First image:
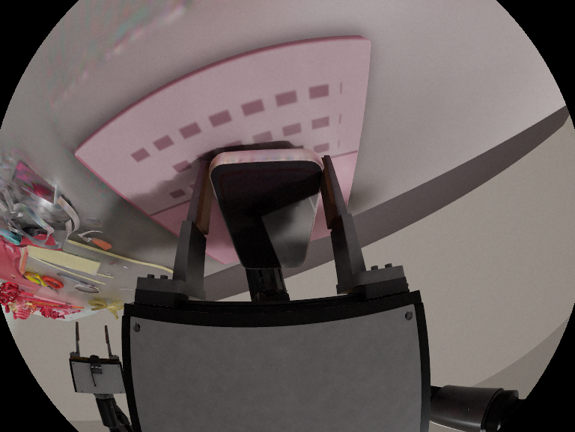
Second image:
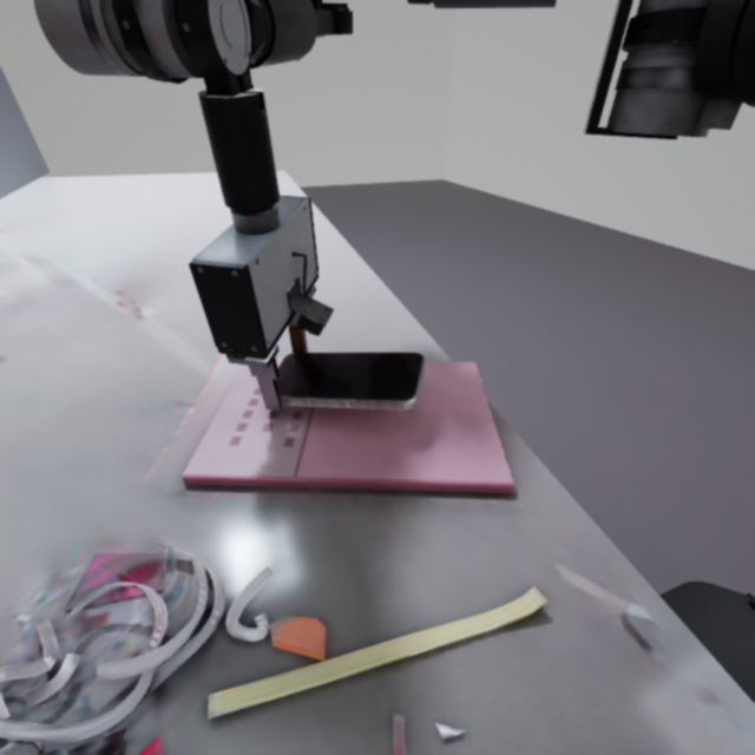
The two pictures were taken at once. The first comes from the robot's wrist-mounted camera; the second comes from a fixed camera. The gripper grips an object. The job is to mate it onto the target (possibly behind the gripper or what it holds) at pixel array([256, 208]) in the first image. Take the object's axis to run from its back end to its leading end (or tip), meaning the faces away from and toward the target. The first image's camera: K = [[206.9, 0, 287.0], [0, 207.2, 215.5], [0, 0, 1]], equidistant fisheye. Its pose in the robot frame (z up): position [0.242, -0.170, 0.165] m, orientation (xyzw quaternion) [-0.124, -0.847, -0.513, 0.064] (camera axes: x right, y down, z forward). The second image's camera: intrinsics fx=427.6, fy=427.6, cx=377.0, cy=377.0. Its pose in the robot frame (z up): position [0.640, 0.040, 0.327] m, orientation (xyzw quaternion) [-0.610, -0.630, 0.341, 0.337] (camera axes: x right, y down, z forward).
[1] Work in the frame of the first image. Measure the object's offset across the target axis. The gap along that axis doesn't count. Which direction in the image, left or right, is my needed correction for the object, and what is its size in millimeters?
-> Left, 10 mm

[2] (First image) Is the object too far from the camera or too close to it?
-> Too close to the camera, by 11 mm.

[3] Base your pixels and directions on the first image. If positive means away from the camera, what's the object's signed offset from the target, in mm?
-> -11 mm

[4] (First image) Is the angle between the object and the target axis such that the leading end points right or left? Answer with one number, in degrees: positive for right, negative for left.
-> 10

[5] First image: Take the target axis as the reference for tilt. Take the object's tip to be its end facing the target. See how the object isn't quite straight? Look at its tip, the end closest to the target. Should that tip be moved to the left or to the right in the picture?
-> Left

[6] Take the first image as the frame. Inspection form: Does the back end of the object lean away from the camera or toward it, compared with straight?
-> The back end leans 8° toward the camera.

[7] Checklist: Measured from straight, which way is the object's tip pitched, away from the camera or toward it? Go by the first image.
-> The tip is pitched 8° away from the camera.

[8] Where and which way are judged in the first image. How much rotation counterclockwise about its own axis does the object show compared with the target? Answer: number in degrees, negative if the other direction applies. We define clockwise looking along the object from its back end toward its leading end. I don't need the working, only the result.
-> -11
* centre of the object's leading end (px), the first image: (270, 222)
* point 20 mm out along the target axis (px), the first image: (260, 225)
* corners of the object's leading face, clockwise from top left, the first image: (208, 152), (323, 147), (302, 257), (243, 260)
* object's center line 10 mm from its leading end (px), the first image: (270, 231)
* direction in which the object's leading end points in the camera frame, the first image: [-0.07, -0.80, 0.60]
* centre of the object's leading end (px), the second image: (346, 383)
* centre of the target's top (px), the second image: (355, 408)
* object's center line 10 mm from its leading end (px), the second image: (344, 376)
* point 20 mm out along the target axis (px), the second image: (354, 393)
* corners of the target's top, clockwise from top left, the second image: (247, 356), (475, 361), (515, 486), (179, 477)
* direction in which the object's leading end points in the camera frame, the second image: [0.16, 0.75, 0.64]
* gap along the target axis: 25 mm
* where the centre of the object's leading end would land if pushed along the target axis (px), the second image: (347, 402)
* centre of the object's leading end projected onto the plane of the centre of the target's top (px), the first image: (265, 200)

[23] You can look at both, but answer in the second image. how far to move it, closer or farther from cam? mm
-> closer, 12 mm

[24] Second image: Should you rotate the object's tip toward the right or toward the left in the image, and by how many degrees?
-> Toward the left, 10°

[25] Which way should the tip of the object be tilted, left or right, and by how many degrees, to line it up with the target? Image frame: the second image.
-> Left, 10 degrees
